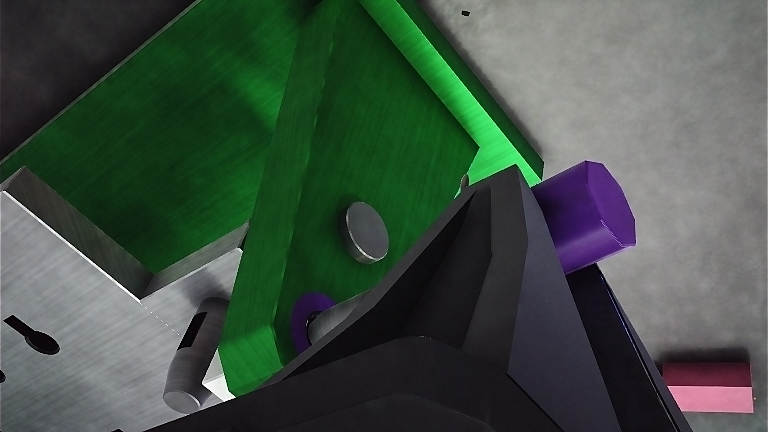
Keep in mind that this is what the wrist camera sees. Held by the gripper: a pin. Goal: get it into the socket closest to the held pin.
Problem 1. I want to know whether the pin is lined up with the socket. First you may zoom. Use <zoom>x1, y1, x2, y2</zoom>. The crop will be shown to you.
<zoom>260, 290, 360, 390</zoom>
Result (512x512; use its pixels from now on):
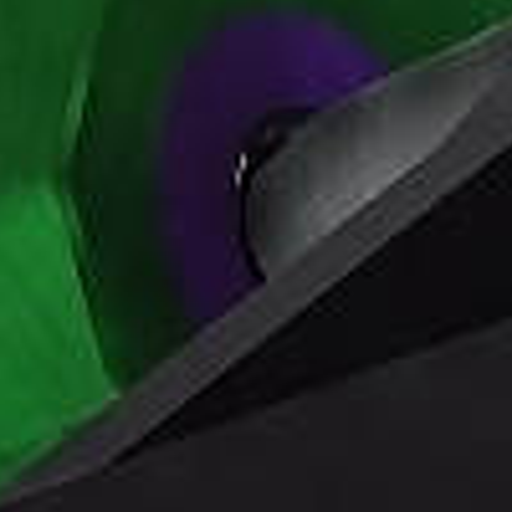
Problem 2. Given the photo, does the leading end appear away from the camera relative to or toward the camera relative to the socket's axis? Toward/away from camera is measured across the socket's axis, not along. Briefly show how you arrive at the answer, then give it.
Leading end at (297,239), socket at (326,234)
Gap along the axis ≈ 2.6 mm
Pushed straight in, it lands at (248,261)
Its miss has a component of 81.6 px toward the camera
Scale that way ≈ 17.24 px/mm
Offset = 81.6 / 17.24 = 4.7 mm
Final answer: toward
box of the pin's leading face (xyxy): [233, 155, 360, 324]
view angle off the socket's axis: 50°
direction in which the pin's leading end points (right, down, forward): [-0.75, 0.40, 0.54]
